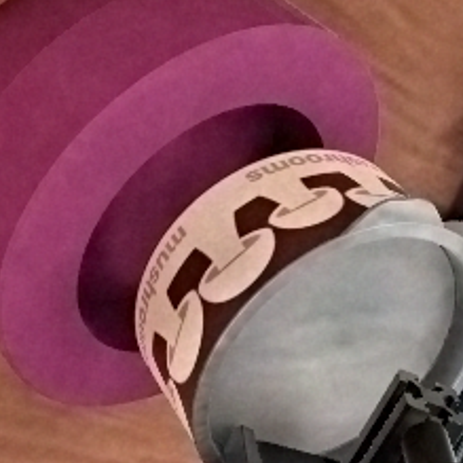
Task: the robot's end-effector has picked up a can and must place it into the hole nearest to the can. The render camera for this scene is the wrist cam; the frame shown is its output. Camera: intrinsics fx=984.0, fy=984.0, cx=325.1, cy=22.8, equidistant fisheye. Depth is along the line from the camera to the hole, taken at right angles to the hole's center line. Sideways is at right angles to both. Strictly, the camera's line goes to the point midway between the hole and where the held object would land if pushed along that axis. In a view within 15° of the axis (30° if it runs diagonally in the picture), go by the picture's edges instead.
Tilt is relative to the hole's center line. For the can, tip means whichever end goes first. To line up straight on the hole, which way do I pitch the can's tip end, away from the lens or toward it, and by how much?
Toward the lens, 16.0°
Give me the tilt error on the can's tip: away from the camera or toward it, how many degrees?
Away from the camera, 16.0°
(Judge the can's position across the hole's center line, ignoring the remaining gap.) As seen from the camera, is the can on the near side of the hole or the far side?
far
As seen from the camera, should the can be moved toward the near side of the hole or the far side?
near
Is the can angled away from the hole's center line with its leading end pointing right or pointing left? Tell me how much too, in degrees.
4.3 deg right
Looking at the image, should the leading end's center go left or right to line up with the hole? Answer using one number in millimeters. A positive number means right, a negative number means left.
-3
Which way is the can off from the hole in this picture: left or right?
right
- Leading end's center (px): (277,282)
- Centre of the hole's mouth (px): (209,235)
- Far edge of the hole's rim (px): (263,287)
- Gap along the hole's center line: 18 mm
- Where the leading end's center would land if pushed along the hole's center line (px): (225,233)
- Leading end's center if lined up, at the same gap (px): (260,285)
